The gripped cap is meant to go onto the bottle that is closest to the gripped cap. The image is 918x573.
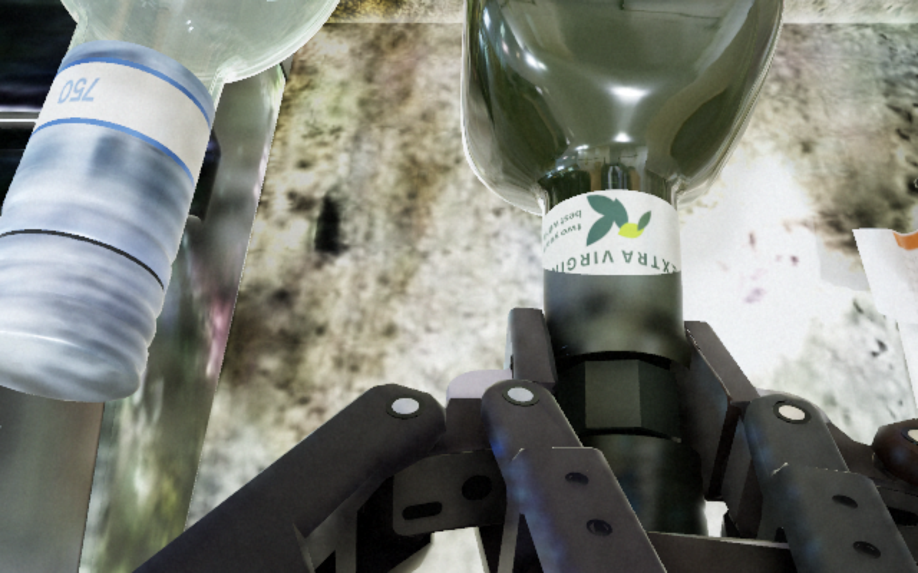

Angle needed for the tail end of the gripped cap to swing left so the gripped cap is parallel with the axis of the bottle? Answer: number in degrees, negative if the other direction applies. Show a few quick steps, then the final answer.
Leading end at [616, 459]
10 mm back along its center line: [618, 512]
If it were straight, that would be at [618, 512]
The difference has a component of 0.3 px right
At about 5.51 px/mm, that's 0.3 / 5.51 = 0.1 mm
Its tail end leans asin(0.1 / 10) = 1° that way, so its leading end points left
Answer: 1
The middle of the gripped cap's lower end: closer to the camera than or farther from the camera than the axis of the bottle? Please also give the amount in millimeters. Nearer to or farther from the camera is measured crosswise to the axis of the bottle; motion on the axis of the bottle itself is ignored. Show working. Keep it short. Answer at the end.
Leading end at [616, 459], bottle at [617, 447]
Gap along the axis ≈ 3.4 mm
Pushed straight on, it lands at [616, 442]
Its miss has a component of 4.9 px closer to the camera
Scale that way ≈ 1.58 px/mm
Offset = 4.9 / 1.58 = 3.1 mm
Answer: closer, 3.1 mm
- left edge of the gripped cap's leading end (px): [535, 459]
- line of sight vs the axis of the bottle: 73°
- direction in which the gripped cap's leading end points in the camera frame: [0.06, -0.88, 0.48]
